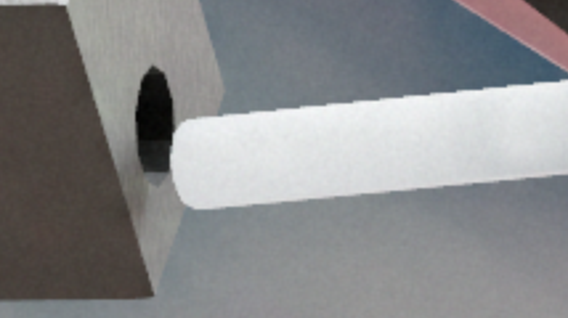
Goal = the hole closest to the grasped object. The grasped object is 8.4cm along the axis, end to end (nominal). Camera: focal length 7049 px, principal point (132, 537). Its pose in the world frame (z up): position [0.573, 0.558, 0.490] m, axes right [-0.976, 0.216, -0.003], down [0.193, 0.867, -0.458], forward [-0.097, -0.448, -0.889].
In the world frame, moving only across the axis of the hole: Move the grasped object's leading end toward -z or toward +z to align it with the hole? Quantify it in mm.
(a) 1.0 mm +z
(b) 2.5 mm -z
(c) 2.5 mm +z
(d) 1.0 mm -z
b
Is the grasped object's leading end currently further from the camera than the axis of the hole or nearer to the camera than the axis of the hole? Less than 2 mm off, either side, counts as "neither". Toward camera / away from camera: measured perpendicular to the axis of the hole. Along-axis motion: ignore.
Nearer
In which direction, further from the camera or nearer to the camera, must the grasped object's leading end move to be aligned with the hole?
Further
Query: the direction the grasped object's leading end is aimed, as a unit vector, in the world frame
[0.89, -0.30, -0.35]
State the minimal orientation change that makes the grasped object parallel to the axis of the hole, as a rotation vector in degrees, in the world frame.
[-2, -3, -2]
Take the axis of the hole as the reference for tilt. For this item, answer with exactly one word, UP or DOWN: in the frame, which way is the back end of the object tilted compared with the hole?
UP
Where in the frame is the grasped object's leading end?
(183, 165)
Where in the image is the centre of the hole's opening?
(155, 126)
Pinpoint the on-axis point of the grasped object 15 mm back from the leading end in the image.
(376, 146)
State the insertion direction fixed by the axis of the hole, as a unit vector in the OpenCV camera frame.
[-0.95, 0.00, 0.33]
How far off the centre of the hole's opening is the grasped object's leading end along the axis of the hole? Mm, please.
3.7 mm
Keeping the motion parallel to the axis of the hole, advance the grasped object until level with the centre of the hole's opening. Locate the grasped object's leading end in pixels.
(134, 166)
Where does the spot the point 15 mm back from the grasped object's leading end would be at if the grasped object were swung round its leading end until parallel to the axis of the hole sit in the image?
(380, 161)
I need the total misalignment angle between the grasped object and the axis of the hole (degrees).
4.7
